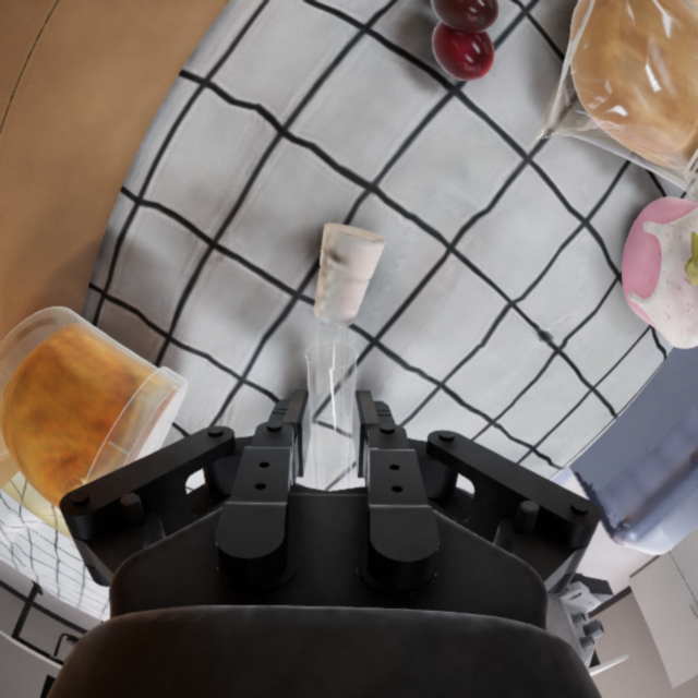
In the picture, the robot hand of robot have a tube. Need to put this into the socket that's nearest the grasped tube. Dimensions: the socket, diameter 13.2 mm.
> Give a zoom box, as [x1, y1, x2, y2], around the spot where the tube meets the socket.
[260, 240, 430, 410]
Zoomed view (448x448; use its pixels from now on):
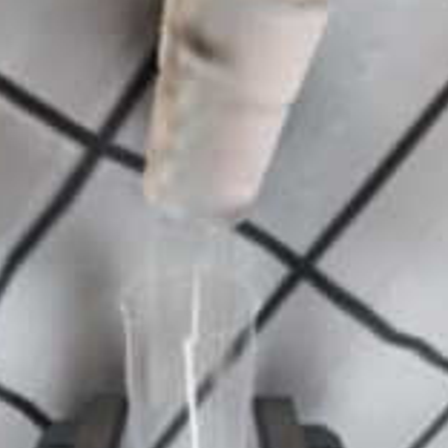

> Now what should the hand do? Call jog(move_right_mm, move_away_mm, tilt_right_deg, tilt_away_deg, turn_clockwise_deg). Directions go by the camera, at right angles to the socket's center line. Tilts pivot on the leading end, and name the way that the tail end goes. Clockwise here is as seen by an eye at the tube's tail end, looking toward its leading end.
jog(0.0, -2.8, -13, -1, 0)
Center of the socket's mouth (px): (195,203)
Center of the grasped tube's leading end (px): (191,220)
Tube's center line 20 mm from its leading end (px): (190,343)
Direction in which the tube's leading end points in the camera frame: [0.02, -0.89, -0.45]
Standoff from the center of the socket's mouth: 3.7 mm
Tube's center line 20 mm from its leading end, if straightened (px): (161,339)
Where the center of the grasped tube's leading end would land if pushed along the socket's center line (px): (197,196)
